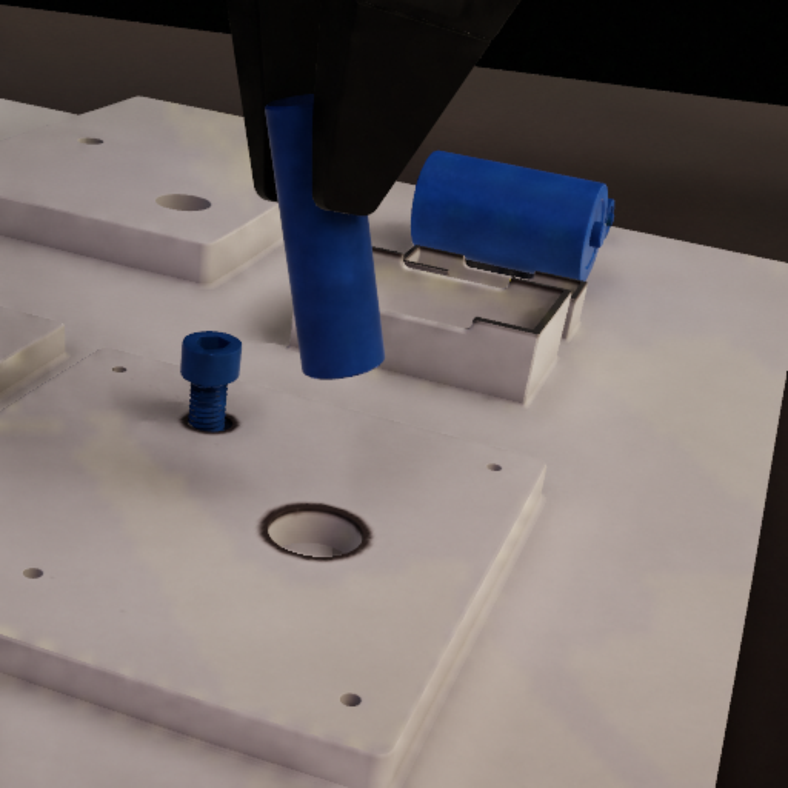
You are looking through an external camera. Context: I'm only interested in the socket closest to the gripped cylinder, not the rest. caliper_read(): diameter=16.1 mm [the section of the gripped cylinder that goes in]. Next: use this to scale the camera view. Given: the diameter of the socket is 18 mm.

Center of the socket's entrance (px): (315, 530)
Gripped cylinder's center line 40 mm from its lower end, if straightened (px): (368, 155)
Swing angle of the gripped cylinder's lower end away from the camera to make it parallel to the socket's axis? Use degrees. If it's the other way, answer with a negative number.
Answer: 5
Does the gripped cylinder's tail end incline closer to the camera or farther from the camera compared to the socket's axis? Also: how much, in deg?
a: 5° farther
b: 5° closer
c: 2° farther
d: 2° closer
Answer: a
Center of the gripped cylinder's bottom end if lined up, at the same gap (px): (332, 378)
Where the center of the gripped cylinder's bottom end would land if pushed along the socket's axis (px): (327, 517)
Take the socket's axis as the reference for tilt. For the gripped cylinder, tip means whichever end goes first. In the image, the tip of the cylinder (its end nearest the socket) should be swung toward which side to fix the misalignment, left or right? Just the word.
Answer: left
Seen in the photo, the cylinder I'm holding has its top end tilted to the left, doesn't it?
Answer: Yes
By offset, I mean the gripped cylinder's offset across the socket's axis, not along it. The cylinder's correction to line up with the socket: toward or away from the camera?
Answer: Toward
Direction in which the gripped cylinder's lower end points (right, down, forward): [0.11, 0.94, 0.33]
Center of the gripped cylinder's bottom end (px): (344, 367)
